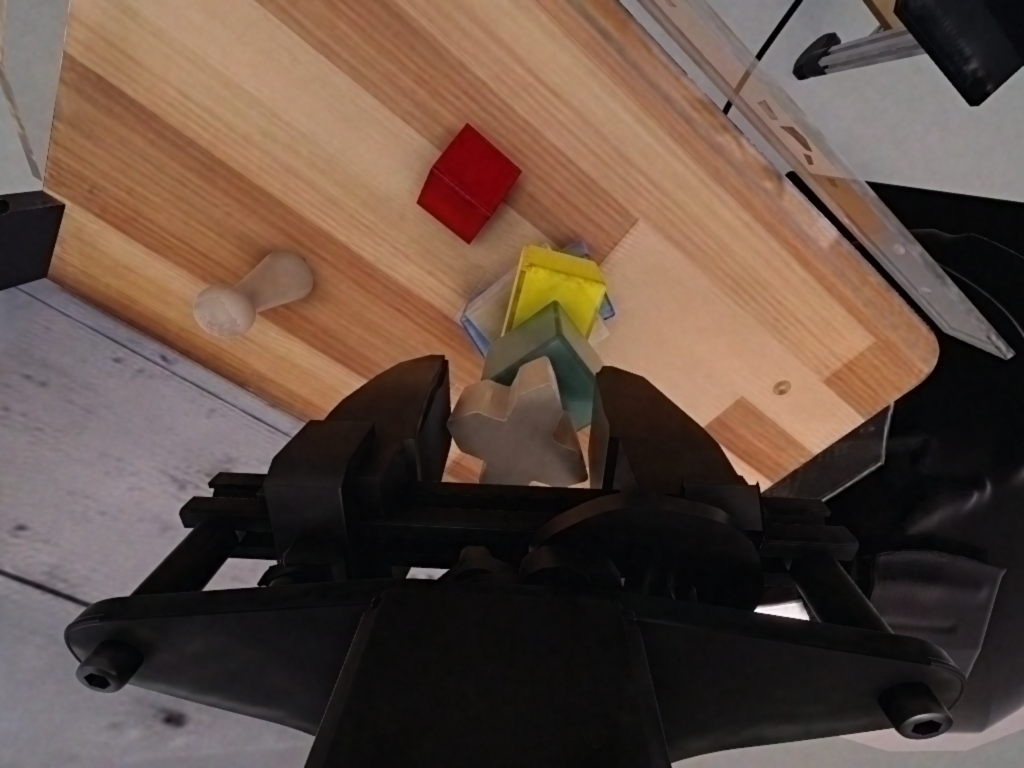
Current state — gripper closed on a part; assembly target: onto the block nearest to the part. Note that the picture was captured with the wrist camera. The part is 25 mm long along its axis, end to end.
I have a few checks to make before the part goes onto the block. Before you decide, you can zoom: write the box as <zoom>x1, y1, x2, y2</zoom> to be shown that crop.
<zoom>390, 290, 700, 600</zoom>
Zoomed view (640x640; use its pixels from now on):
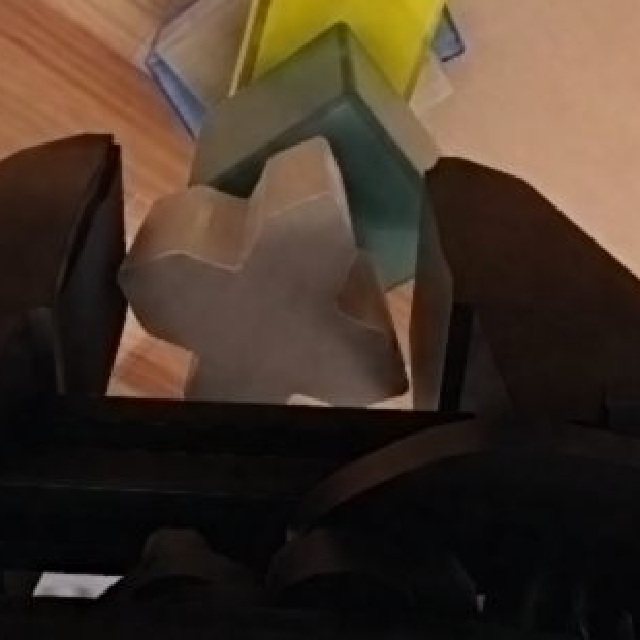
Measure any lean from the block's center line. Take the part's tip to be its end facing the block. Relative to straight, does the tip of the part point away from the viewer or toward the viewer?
away
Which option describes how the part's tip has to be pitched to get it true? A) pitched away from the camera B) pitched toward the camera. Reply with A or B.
B
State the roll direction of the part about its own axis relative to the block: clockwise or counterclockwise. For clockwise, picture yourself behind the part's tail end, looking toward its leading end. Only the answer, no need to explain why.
Clockwise
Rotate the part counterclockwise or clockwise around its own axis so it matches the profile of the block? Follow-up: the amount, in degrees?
Counterclockwise, 14.9 deg
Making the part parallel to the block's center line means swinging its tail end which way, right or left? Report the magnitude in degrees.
Left, 0.4 deg
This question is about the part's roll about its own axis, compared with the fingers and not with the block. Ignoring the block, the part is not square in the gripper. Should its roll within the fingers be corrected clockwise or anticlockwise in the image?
Clockwise
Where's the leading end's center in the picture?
(270, 251)
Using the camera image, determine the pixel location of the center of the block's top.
(327, 228)
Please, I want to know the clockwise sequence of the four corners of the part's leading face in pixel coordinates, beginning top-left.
(147, 202), (324, 133), (391, 299), (221, 360)
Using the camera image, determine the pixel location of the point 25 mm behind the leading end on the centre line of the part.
(266, 334)
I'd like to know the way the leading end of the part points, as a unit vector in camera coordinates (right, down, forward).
[0.04, -0.29, 0.96]
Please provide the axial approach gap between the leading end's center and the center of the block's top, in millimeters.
6.2 mm
